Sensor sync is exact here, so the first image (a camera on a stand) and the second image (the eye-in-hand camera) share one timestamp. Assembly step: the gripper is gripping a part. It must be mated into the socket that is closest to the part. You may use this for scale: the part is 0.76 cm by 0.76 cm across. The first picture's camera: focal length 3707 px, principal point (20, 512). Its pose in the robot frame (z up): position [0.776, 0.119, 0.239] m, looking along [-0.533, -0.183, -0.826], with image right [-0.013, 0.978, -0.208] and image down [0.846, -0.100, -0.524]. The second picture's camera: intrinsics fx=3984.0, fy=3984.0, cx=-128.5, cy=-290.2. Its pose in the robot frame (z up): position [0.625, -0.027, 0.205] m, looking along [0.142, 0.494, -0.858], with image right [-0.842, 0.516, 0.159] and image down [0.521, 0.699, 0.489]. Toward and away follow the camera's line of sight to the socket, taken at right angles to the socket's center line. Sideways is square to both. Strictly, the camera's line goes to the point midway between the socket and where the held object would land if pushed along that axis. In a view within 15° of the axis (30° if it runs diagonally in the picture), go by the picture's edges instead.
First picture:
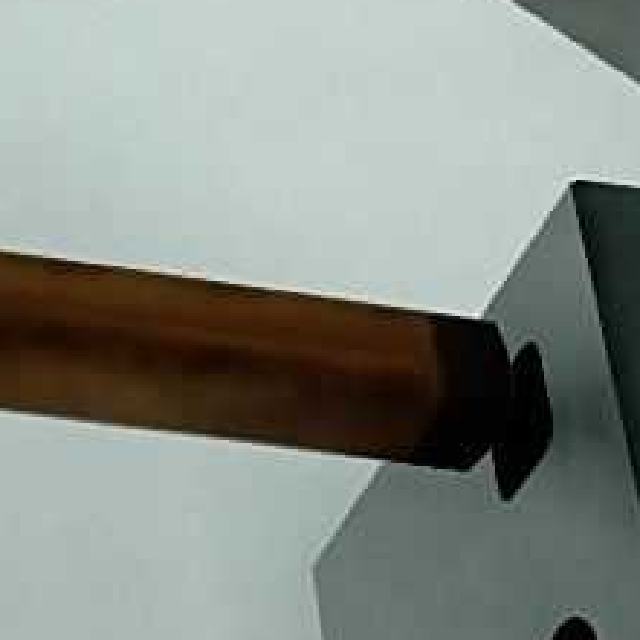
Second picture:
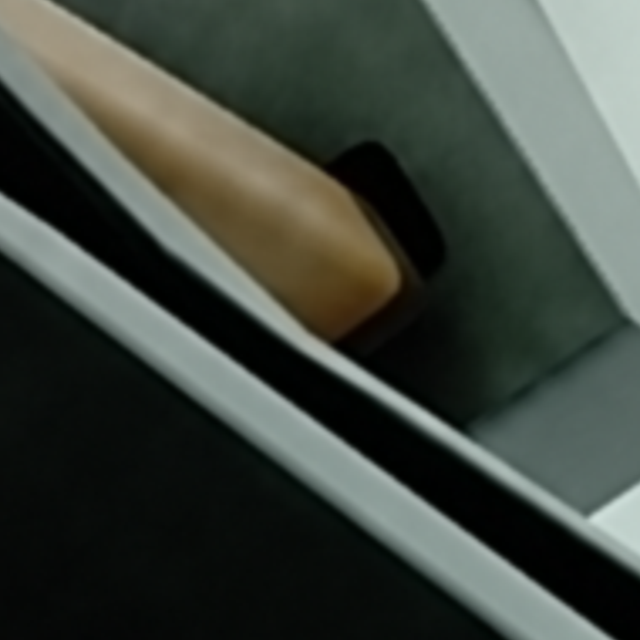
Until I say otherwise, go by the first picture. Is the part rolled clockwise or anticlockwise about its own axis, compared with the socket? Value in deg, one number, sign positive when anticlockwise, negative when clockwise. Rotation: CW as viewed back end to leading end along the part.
2
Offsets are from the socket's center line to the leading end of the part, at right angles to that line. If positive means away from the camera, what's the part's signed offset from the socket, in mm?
-3.4 mm
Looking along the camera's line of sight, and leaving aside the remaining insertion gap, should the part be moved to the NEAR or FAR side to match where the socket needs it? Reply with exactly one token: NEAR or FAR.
FAR
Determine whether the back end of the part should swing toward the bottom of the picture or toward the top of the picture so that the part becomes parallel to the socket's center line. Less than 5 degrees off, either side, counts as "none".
none
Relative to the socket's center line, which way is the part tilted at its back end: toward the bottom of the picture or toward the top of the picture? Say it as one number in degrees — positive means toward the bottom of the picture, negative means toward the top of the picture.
-1
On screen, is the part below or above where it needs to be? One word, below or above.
above
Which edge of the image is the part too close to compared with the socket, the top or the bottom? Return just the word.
top
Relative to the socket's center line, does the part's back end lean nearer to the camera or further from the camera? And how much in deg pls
1 degree nearer
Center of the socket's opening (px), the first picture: (518, 421)
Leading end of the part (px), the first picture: (492, 397)
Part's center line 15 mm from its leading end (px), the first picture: (266, 367)
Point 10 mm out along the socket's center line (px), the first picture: (371, 404)
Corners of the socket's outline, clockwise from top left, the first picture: (534, 330), (556, 438), (502, 511), (482, 405)
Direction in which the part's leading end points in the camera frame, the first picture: [0.94, 0.11, 0.31]
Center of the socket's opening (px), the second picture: (352, 237)
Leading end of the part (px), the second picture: (345, 289)
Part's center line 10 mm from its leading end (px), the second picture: (278, 252)
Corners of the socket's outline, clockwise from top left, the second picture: (251, 218), (376, 129), (456, 256), (327, 345)
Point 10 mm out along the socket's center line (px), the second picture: (283, 195)
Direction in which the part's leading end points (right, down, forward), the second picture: [0.43, 0.31, 0.85]
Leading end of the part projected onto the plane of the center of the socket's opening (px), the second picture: (368, 303)
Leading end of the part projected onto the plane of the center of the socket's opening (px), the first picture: (544, 403)
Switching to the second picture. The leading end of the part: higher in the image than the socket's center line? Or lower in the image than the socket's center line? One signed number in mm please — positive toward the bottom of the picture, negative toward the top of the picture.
2.5
